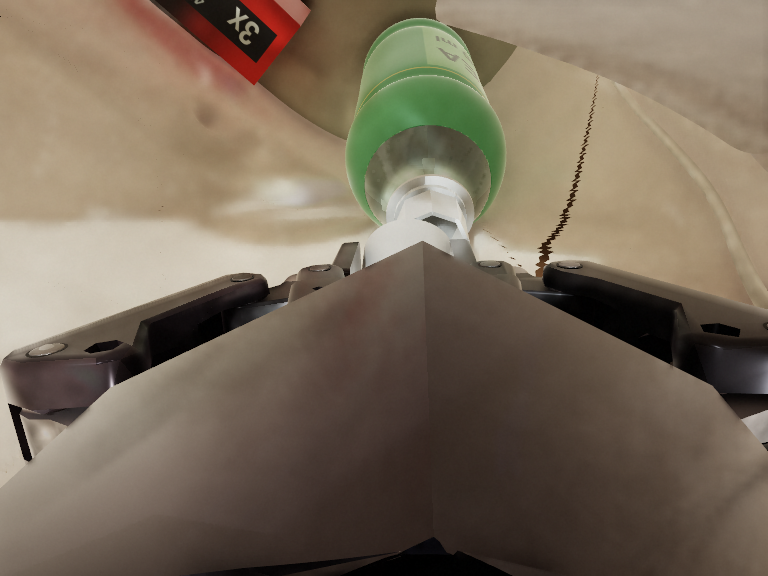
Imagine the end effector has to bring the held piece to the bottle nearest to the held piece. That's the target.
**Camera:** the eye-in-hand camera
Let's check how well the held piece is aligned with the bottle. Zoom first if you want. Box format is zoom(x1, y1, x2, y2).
zoom(260, 120, 500, 360)
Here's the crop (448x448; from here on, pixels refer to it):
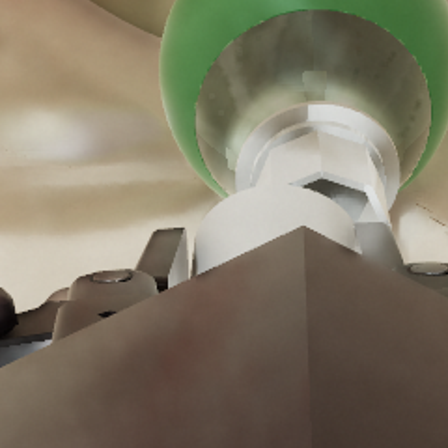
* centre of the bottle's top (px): (321, 231)
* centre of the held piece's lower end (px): (277, 253)
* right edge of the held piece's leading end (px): (361, 250)
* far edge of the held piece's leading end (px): (281, 314)
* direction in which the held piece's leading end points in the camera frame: [0.04, -0.68, 0.73]
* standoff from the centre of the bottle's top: 4 mm
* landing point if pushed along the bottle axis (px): (277, 241)
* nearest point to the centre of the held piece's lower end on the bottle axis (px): (322, 242)
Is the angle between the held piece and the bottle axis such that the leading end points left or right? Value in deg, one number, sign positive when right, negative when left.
+1
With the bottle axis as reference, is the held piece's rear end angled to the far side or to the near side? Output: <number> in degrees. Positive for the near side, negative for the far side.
-6
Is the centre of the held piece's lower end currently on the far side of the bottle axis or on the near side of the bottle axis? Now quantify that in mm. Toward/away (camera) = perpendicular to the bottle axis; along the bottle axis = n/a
2 mm to the far side
